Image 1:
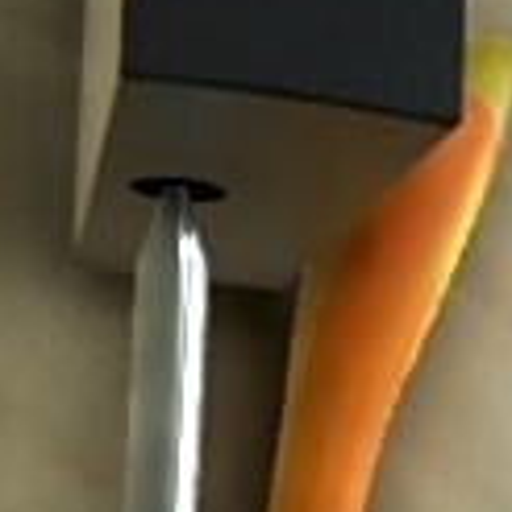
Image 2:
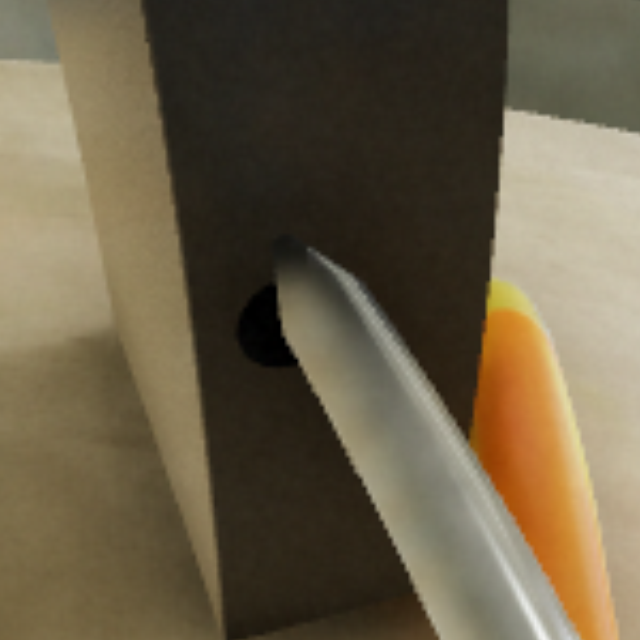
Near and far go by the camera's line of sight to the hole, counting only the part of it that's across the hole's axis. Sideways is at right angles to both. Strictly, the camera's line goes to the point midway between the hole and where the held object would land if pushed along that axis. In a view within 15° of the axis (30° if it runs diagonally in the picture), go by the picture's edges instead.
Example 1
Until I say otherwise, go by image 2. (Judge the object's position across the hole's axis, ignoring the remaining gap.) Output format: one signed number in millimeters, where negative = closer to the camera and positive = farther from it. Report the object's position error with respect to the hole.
-9.2
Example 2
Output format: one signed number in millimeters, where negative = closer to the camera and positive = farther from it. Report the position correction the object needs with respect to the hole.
9.2
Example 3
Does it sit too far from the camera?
No.
